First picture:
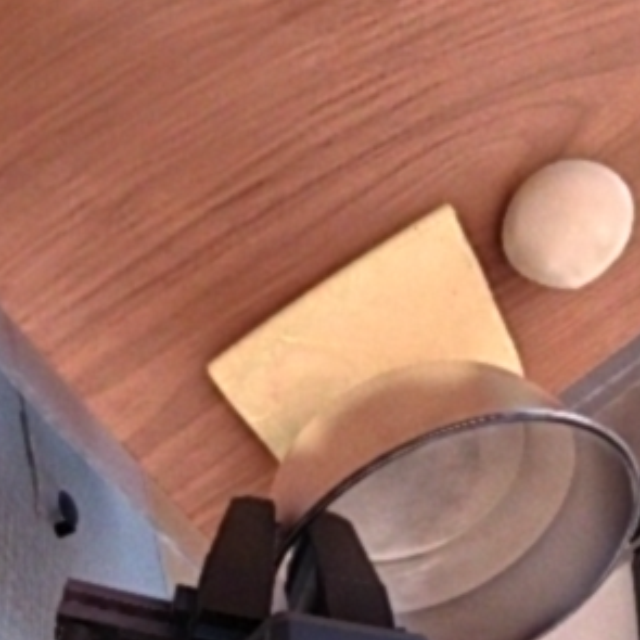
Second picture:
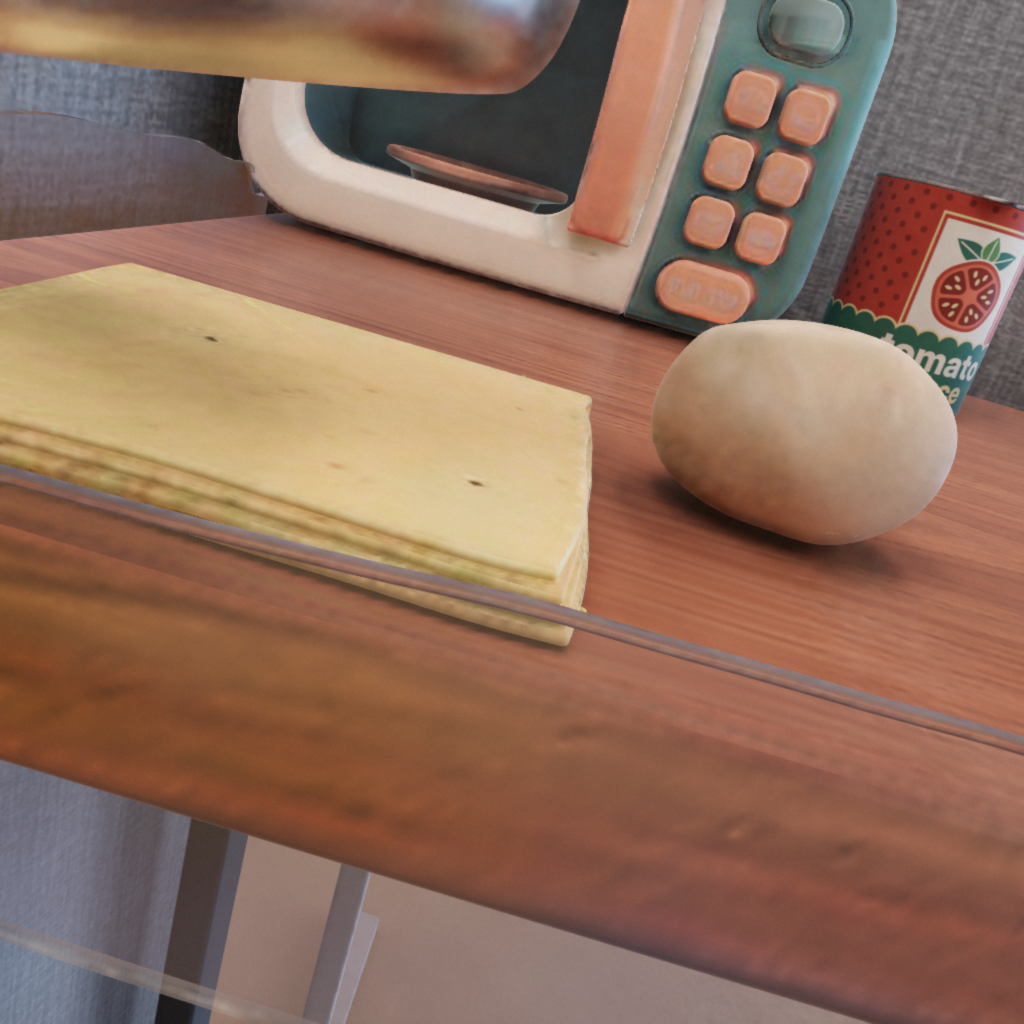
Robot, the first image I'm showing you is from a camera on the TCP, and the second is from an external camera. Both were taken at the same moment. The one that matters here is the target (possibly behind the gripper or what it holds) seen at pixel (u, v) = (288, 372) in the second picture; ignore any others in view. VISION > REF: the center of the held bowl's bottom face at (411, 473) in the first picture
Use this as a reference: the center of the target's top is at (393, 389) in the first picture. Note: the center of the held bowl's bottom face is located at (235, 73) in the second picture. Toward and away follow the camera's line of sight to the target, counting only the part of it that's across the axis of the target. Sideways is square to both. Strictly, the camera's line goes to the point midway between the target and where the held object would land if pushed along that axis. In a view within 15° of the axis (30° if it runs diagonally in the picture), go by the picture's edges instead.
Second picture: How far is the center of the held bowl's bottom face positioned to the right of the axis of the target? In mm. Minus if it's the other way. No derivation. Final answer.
-15.7
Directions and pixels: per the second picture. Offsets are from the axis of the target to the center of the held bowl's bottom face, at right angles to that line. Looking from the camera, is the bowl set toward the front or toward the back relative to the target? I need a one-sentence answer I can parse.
It is set toward the back.
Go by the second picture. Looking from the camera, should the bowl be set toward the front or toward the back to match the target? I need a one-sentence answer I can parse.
It should be set toward the front.
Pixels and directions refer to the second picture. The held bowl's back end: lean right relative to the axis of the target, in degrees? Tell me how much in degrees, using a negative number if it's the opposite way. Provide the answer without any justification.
-10
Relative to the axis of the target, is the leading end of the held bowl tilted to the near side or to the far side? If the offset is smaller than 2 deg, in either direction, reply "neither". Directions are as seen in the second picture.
neither
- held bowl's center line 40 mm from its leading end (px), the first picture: (454, 561)
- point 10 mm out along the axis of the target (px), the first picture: (404, 399)
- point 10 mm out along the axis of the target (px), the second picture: (299, 315)
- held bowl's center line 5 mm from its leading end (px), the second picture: (234, 37)
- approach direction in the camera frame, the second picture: [-0.26, 0.90, 0.35]
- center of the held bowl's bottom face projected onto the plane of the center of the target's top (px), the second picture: (194, 347)
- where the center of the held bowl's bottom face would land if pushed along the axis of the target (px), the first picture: (361, 415)
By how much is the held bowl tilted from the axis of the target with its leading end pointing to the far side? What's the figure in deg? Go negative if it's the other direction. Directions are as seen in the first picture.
-3
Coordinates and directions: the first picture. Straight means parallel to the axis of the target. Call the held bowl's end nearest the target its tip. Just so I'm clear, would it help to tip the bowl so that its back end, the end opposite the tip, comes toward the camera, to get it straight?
Yes
